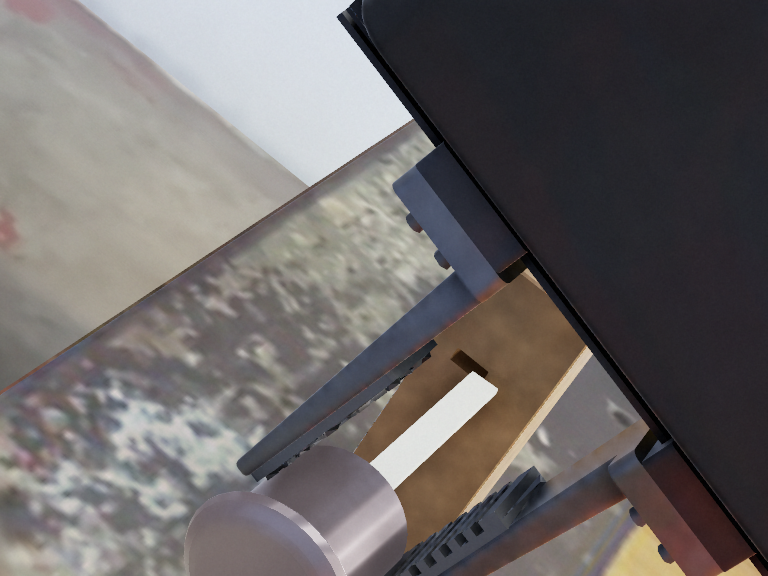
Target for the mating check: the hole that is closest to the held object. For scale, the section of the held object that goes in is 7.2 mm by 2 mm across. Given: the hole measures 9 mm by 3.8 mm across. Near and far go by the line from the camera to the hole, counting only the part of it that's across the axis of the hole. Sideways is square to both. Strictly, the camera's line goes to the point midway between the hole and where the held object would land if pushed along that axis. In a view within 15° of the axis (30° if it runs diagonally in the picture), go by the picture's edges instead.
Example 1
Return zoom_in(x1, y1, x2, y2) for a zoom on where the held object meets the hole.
zoom_in(380, 290, 550, 460)
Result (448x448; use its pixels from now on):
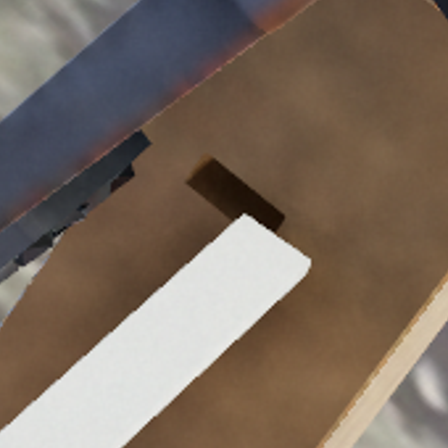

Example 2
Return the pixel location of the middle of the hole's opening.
(235, 199)

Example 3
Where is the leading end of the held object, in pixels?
(274, 244)

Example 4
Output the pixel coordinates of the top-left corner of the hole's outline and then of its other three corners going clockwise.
(205, 151), (287, 216), (264, 247), (183, 182)

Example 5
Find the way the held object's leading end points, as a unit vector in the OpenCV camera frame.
[0.50, -0.39, 0.77]

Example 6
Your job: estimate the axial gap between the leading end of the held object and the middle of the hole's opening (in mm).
3.1 mm

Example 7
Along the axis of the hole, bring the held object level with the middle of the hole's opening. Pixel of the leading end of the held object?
(288, 231)

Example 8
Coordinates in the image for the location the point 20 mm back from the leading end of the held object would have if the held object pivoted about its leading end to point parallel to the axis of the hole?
(181, 332)

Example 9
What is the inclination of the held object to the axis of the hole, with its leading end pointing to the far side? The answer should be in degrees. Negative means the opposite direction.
-7

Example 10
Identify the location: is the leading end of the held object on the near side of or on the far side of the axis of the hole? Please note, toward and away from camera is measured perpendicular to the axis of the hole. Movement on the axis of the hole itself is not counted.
Near side

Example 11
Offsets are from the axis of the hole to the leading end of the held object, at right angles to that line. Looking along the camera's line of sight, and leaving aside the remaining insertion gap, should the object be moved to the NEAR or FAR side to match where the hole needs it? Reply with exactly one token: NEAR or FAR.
FAR

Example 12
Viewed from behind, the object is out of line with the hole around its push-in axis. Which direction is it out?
Counterclockwise

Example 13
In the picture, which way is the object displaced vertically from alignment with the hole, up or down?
Down

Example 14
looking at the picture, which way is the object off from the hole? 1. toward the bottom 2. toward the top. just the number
1

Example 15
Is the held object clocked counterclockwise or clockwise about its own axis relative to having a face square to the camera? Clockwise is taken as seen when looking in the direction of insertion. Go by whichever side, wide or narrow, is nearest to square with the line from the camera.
Counterclockwise
